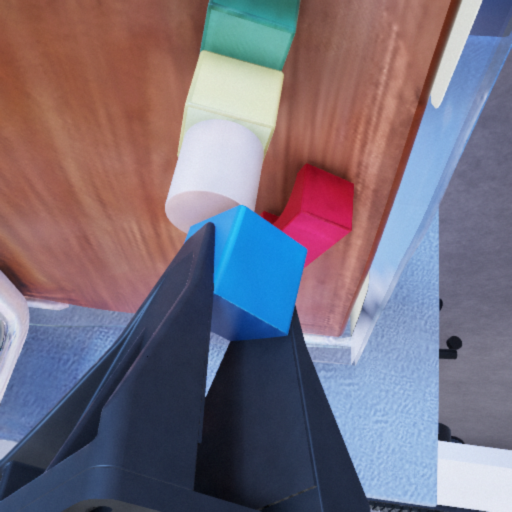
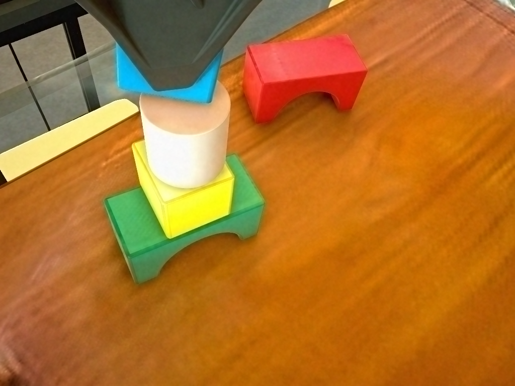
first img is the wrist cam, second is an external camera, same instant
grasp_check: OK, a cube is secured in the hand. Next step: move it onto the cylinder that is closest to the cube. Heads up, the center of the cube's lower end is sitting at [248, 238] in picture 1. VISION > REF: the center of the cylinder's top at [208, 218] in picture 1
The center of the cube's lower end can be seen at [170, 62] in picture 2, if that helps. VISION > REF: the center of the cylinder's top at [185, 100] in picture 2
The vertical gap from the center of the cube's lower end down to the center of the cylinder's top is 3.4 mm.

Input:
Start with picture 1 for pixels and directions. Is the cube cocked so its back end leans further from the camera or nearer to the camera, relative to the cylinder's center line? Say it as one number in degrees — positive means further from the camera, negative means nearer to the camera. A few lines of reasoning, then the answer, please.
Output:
If it were straight, the cube would be seen about 58° from end-on
It's seen about 62° from end-on
Its back end leans 62 - 58 = 4° further from the camera, so its leading end points nearer to the camera
Final answer: 4
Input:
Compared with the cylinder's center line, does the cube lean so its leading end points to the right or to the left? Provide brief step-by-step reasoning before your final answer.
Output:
Leading end at [248, 238]
20 mm back along its center line: [231, 293]
If it were straight, that would be at [238, 293]
The difference has a component of 7.1 px to the left
At about 3.27 px/mm, that's 7.1 / 3.27 = 2.2 mm
Its back end leans asin(2.2 / 20) = 6° that way, so its leading end points to the right
Final answer: right
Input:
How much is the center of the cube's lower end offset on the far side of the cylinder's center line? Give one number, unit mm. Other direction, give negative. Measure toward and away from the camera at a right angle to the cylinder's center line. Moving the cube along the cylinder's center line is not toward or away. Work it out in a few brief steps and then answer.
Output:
Picture 1: leading end at [248, 238], cylinder at [208, 218]
Picture 2: leading end at [170, 62], cylinder at [185, 100]
Let g be the gap along the axis, d the offset away from picture 1's camera, and s the offset to the right in picture 1
s ≈ 13.8 mm
In picture 1 it looks 3.5 mm out along the axis: 0.84 g + 0.55 d - 0.03 s = 3.5
In picture 2 it looks -4.7 mm across the axis (right is positive): 0.89 d - 0.45 s = -4.7
Solving: g = 3.5 mm, d = 1.7 mm
Final answer: 1.7
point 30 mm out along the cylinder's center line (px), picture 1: [189, 301]
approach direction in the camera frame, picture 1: [0.14, -0.85, 0.50]
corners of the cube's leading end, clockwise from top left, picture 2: [130, 22], [216, 39], [211, 104], [116, 89]
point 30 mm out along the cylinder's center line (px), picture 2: [183, 19]
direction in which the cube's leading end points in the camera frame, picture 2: [-0.23, 0.47, 0.85]
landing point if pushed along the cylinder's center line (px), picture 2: [170, 70]
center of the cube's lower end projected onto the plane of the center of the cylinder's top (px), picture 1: [249, 229]
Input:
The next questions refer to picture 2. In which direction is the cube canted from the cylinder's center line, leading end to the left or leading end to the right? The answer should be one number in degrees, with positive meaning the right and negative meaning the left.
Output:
-7
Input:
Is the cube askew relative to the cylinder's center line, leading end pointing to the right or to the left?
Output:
left
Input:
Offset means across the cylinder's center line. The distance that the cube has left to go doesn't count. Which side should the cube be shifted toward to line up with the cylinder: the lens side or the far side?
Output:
the lens side
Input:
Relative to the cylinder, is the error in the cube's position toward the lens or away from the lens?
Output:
Away from the lens
